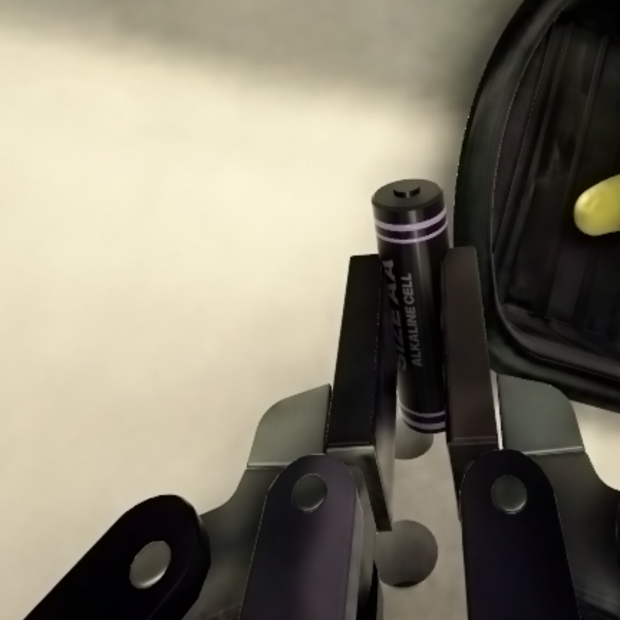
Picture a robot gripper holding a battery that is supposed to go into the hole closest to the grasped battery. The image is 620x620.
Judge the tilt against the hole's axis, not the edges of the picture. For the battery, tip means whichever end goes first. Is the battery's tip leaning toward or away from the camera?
It's leaning away from the camera.

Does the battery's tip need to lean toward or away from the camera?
It needs to lean toward the camera.

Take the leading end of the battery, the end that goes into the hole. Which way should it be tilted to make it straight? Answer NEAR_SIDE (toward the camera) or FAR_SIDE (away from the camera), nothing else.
NEAR_SIDE

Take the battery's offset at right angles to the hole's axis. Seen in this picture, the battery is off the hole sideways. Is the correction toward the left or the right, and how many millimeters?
Toward the left, 8.4 mm

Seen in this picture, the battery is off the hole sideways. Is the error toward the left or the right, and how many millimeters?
Toward the right, 8.4 mm

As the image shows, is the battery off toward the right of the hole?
Yes

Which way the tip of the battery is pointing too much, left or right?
It points too much to the right.

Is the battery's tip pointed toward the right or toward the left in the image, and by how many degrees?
Toward the right, 3°
